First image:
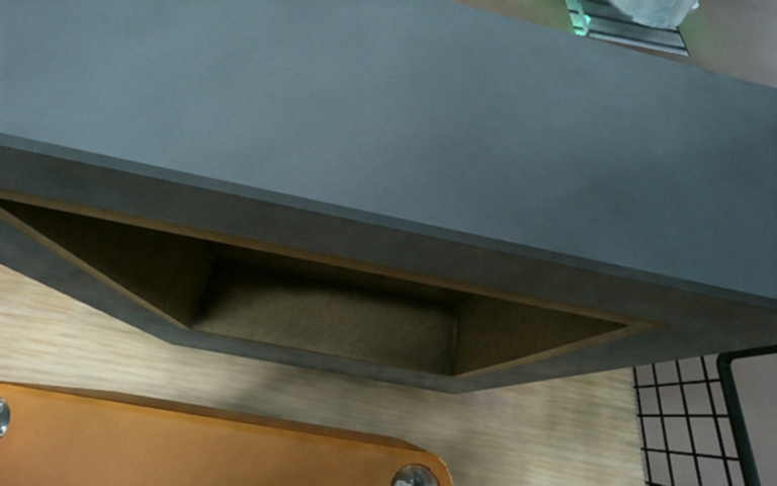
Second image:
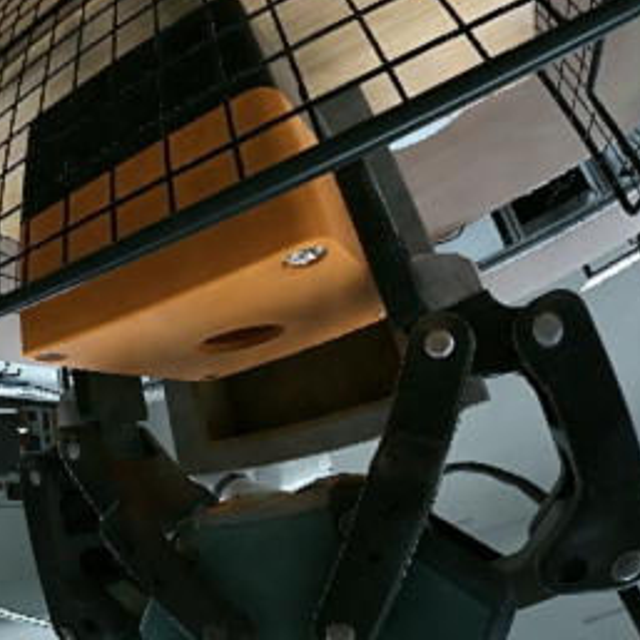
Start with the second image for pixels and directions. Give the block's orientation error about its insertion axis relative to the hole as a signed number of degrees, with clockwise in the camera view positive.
-2°
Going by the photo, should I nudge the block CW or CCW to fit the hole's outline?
Nudge it 2° CW.
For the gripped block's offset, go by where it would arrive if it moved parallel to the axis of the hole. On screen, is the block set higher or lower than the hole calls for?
higher
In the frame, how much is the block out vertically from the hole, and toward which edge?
21.8 mm, toward the top edge
